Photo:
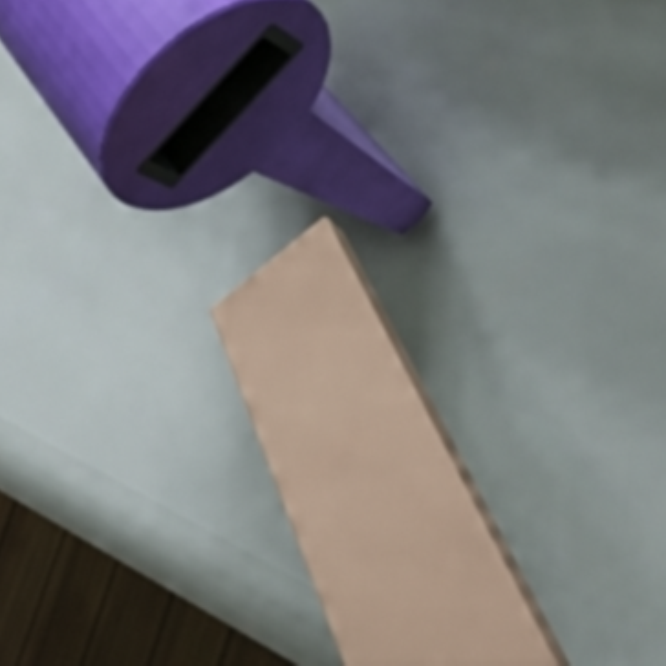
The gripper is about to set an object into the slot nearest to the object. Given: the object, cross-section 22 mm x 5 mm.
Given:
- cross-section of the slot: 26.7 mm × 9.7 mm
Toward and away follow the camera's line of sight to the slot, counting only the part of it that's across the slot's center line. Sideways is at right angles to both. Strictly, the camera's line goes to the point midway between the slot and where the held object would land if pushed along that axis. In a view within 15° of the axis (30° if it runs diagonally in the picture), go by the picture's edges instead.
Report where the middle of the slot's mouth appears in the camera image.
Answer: (220, 107)

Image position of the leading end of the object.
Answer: (276, 271)

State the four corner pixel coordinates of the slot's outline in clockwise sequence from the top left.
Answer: (263, 36), (292, 55), (180, 176), (148, 160)

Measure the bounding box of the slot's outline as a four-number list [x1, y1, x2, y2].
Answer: [148, 36, 292, 176]

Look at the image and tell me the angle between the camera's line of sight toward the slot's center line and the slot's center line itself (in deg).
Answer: 57.8°

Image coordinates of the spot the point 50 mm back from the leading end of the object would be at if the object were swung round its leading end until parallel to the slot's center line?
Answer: (518, 577)

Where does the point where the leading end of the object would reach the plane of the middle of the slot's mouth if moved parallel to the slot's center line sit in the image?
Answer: (167, 133)

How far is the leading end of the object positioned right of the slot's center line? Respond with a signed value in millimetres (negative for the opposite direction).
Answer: -9.1

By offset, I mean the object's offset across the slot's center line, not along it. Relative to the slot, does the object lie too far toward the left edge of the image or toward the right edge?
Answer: It lies too far toward the left edge.

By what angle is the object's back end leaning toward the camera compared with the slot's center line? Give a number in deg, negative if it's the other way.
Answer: +20.8

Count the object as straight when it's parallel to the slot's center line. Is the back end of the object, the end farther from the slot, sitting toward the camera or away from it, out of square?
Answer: Toward the camera

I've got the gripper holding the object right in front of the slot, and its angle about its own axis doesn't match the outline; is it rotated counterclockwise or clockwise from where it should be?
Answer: It's rotated 4.1° clockwise from where it should be.

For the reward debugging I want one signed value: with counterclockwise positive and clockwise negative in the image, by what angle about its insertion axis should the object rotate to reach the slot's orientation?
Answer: 4.1°

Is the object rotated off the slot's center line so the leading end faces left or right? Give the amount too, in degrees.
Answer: right, 9.8°
